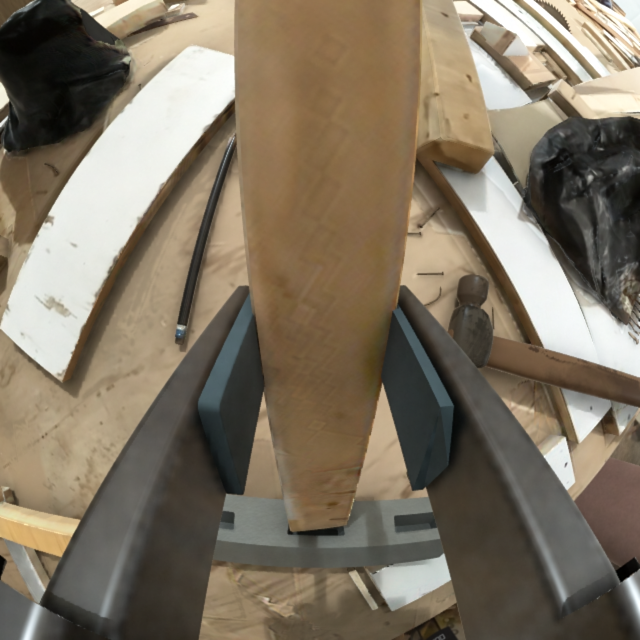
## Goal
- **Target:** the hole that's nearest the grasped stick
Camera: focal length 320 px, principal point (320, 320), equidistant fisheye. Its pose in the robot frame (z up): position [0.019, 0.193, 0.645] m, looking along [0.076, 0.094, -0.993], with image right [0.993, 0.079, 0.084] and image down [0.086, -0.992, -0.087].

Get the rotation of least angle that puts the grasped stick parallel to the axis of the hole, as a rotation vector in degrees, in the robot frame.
[-7, 3, -4]

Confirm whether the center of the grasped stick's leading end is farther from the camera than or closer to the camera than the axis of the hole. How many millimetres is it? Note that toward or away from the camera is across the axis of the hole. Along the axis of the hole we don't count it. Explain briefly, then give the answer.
Leading end at (317, 520), hole at (315, 526)
Gap along the axis ≈ 5.5 mm
Pushed straight in, it lands at (316, 524)
Its miss has a component of 2.6 px farther from the camera
Scale that way ≈ 1.49 px/mm
Offset = 2.6 / 1.49 = 1.7 mm
Answer: Farther, 1.7 mm

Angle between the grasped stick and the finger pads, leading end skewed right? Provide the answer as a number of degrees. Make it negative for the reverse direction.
0

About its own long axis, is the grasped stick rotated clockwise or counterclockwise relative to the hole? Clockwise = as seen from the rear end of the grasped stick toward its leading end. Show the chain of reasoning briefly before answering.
Across its leading end, its midline runs from (289, 523) to (345, 516)
Matched to the hole, that would run from (289, 520) to (346, 519)
So it's rolled about 7° counterclockwise
Answer: Counterclockwise

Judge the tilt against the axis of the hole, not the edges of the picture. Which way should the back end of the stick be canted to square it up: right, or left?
It should be canted right.

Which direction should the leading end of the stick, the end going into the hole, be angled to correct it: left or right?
left

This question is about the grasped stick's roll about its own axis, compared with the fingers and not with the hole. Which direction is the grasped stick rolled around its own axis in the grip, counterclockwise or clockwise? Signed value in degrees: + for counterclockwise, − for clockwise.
7

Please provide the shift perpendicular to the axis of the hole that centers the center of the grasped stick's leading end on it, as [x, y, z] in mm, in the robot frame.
[-0.6, -0.9, 1.3]

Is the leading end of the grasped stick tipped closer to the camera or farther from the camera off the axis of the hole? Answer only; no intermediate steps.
Farther

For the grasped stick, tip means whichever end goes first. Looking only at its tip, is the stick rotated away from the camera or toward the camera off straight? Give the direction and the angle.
Away from the camera, 8°

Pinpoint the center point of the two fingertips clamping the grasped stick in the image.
(322, 326)

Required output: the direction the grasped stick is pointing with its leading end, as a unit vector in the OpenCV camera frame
[-0.01, 0.80, 0.59]

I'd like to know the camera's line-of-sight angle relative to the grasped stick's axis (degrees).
18°

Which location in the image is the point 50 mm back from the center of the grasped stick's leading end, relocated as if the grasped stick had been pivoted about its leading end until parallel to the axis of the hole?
(328, 475)
